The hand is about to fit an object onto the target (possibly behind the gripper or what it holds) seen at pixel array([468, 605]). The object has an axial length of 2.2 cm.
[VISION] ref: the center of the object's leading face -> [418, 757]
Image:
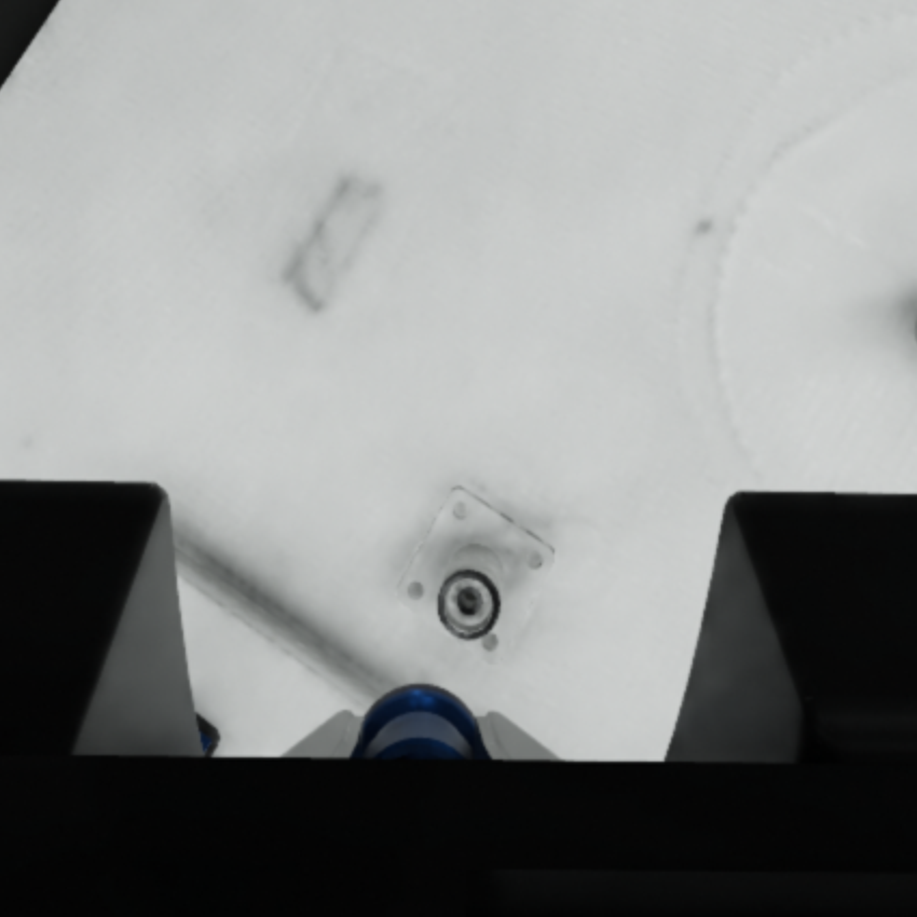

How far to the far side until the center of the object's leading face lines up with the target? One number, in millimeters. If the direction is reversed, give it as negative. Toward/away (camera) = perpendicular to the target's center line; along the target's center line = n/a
-6.7
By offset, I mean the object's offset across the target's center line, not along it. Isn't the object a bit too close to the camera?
No
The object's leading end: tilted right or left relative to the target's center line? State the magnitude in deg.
Left, 5°
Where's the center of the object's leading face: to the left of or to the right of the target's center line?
Left
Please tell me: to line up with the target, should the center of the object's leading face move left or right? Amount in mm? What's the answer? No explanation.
Right, 1.7 mm
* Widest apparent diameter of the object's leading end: 153 px
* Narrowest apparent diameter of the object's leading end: 133 px
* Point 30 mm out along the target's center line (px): [451, 683]
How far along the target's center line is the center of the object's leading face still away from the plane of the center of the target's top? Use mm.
Unclear from nearly end-on: about 20 to 42 mm. A side view would help.
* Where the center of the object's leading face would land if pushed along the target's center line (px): [443, 656]
